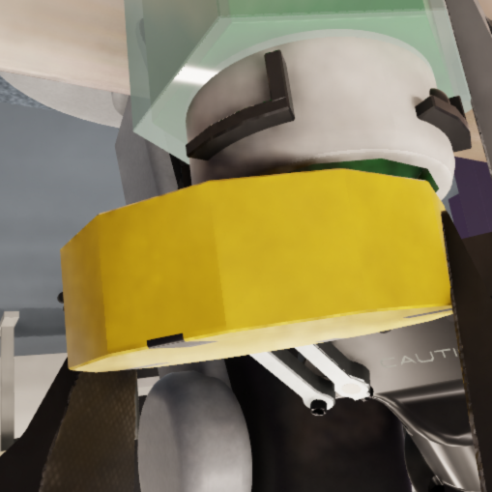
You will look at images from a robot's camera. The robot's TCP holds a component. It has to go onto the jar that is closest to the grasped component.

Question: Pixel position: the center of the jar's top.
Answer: (328, 210)

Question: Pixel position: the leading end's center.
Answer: (262, 237)

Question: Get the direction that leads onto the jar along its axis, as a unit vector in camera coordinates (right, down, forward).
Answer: [-0.16, -0.95, 0.27]

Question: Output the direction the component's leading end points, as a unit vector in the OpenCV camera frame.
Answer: [-0.16, -0.97, 0.20]

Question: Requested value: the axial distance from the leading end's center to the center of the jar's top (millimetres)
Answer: 3.5

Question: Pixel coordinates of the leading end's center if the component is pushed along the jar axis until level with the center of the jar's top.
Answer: (259, 219)

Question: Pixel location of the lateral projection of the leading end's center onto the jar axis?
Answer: (331, 228)

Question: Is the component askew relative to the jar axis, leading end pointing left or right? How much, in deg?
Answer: 0°

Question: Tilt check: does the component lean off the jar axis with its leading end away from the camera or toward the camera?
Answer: toward
